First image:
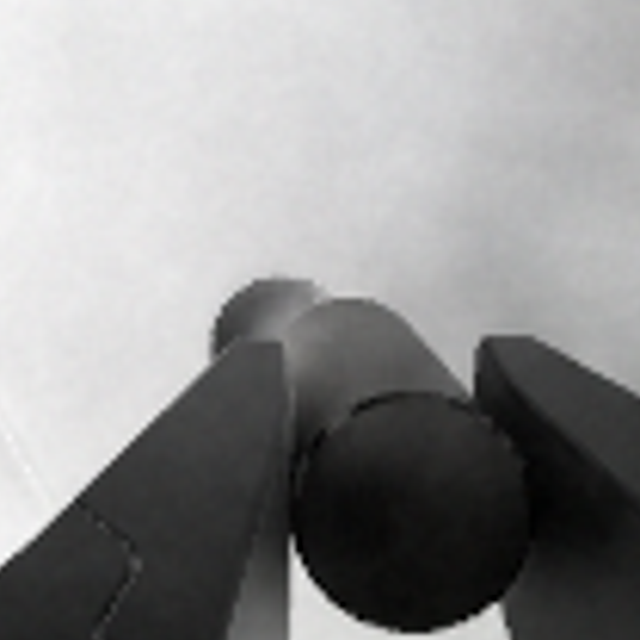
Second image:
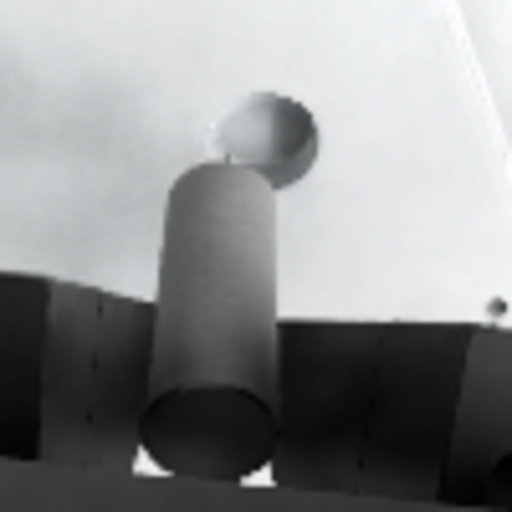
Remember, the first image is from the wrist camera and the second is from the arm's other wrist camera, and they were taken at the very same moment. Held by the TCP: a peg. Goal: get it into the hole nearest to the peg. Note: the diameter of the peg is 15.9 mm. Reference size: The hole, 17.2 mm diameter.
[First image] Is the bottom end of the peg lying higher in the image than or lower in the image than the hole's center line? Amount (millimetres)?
0.7 mm higher
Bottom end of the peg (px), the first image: (349, 375)
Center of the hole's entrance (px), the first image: (284, 351)
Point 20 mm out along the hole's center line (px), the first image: (288, 384)
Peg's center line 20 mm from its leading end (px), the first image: (368, 418)
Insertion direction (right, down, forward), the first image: [0.08, -0.05, 1.00]
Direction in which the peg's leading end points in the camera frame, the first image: [0.07, -0.05, 1.00]
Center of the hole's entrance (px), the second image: (263, 144)
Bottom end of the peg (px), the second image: (221, 206)
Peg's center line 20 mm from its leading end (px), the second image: (217, 288)
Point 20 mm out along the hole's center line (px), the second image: (265, 213)
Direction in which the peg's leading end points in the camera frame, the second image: [0.04, -0.60, 0.80]
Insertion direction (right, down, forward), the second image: [0.02, -0.60, 0.80]
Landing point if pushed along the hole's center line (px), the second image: (223, 143)
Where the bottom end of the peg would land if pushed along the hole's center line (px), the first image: (338, 346)
